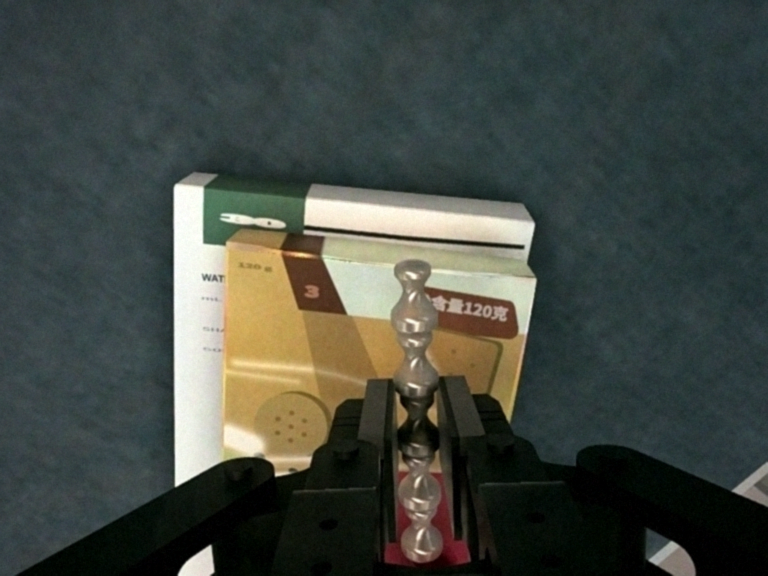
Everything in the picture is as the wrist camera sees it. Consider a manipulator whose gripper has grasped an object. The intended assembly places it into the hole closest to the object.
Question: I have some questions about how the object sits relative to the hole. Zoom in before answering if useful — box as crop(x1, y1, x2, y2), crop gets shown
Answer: crop(270, 366, 480, 576)
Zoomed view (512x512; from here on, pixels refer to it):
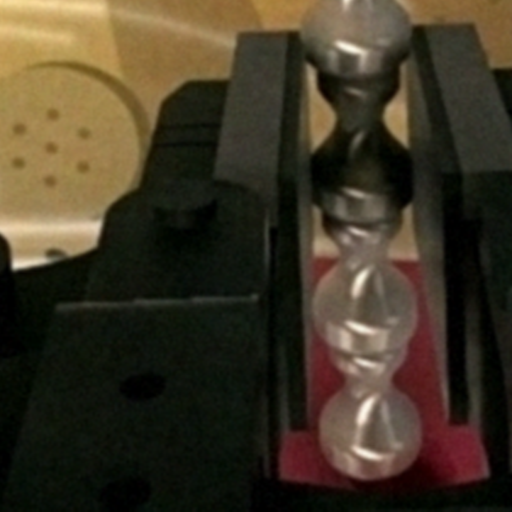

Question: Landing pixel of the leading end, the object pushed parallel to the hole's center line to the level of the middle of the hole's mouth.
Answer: (368, 464)

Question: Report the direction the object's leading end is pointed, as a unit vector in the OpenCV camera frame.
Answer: [0.05, 0.94, 0.33]

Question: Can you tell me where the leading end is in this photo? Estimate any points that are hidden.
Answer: (370, 447)

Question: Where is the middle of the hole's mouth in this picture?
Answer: (400, 468)

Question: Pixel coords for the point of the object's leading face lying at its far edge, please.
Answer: (376, 412)

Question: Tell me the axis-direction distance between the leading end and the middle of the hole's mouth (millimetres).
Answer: 2

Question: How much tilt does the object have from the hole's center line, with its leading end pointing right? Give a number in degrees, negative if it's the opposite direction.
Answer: 8

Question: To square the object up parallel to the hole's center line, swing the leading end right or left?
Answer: left

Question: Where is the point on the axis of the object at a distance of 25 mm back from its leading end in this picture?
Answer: (364, 253)
